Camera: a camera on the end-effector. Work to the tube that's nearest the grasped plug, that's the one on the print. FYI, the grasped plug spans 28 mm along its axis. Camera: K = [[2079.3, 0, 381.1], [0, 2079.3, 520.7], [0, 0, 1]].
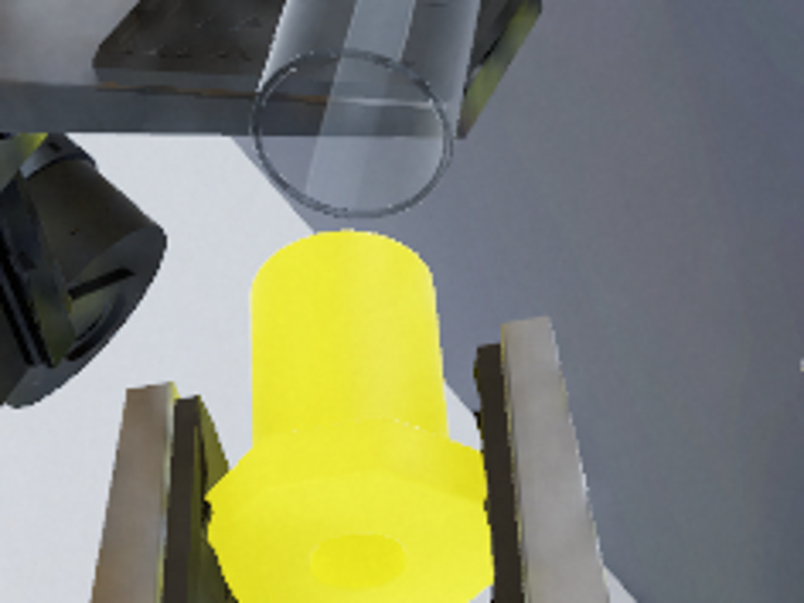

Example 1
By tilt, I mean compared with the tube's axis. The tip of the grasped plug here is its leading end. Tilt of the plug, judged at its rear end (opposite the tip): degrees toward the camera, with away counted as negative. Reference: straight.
-7°
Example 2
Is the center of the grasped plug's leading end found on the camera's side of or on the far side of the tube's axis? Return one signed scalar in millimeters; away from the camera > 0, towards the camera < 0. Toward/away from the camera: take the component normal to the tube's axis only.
+3
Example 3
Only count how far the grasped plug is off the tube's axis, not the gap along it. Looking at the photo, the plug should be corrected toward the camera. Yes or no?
Yes
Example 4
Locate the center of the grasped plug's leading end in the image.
[341, 290]
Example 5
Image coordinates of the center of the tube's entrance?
[350, 138]
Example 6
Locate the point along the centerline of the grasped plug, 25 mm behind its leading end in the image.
[356, 526]
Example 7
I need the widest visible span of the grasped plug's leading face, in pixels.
183 px
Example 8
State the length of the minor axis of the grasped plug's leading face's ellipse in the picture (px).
120 px
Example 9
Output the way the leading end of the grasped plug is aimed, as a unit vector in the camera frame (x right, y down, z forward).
[-0.06, -0.82, 0.57]
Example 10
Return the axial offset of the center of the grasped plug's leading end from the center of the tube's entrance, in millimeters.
18 mm
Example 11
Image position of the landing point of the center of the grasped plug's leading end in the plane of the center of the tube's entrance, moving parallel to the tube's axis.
[370, 169]
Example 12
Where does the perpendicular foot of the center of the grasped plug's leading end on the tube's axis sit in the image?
[320, 259]
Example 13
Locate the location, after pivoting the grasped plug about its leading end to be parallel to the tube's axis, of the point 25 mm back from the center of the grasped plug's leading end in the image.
[294, 491]
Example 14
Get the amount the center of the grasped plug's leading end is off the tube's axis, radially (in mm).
4 mm
